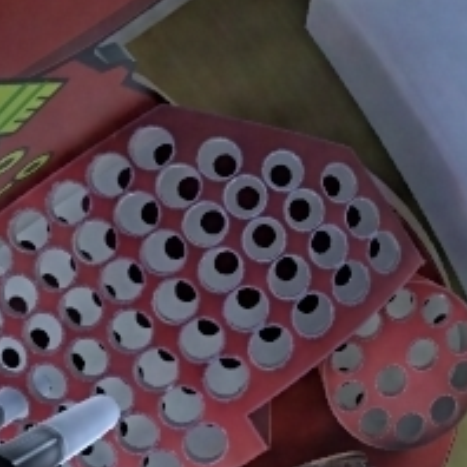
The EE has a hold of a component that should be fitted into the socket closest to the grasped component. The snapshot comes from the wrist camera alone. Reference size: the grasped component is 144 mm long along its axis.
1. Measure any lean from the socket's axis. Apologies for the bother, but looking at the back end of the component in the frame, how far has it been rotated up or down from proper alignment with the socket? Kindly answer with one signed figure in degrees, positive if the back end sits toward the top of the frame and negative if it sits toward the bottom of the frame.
+6°

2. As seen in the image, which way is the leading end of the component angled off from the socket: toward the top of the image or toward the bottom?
bottom

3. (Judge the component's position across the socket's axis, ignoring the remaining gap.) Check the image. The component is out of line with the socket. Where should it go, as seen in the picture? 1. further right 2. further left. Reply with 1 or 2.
2

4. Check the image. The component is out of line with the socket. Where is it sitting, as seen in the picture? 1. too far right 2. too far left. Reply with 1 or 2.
1

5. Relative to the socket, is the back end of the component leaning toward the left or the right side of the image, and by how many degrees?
Toward the left side, 5 degrees

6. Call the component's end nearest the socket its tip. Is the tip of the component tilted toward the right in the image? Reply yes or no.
yes
